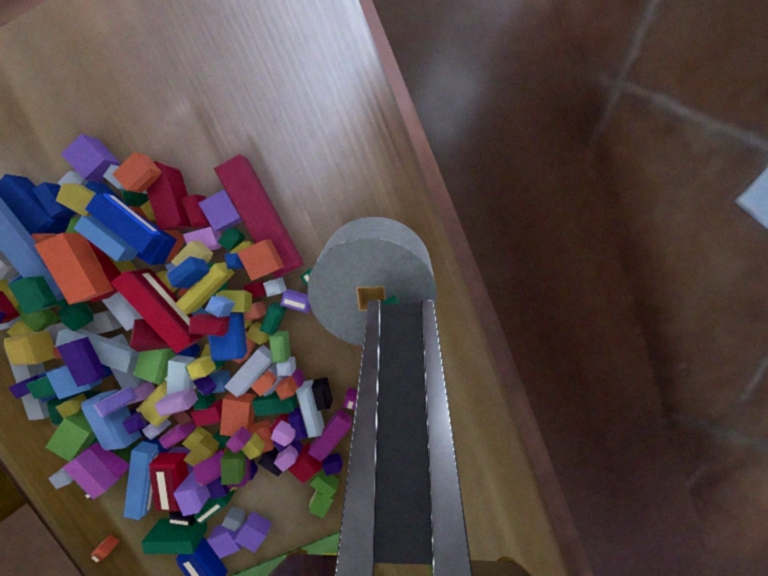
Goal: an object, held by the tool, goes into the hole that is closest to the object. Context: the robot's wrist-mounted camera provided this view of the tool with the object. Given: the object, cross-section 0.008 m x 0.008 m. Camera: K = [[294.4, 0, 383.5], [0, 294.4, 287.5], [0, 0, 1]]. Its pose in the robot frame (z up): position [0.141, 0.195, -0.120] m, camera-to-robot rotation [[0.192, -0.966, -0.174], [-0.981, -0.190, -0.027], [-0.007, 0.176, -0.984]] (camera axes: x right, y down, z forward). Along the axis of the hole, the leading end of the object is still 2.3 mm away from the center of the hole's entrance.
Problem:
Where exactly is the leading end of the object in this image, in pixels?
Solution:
(391, 305)
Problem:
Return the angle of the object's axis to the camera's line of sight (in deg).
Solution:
33°
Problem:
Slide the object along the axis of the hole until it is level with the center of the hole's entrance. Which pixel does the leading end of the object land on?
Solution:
(391, 302)
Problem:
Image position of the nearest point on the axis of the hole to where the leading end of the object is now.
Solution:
(371, 301)
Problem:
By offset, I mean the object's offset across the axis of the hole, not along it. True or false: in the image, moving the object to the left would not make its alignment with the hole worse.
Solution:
True
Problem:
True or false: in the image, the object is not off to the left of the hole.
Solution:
True
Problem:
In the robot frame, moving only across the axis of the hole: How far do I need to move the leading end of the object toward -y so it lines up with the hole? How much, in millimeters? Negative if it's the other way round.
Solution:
-8.7
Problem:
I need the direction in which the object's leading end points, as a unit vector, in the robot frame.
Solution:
[0.34, 0.04, -0.94]
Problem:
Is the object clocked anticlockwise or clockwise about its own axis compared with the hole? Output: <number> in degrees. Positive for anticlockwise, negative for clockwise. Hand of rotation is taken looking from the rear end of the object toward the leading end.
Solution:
28
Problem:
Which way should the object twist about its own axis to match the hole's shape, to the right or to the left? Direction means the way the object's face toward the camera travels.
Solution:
right
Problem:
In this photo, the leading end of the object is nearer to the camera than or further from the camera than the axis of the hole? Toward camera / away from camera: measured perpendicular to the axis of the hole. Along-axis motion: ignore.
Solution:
further
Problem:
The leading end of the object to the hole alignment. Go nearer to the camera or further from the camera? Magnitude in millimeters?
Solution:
nearer, 1.2 mm
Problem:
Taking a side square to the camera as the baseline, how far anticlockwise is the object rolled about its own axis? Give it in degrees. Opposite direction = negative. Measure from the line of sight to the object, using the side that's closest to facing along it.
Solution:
31
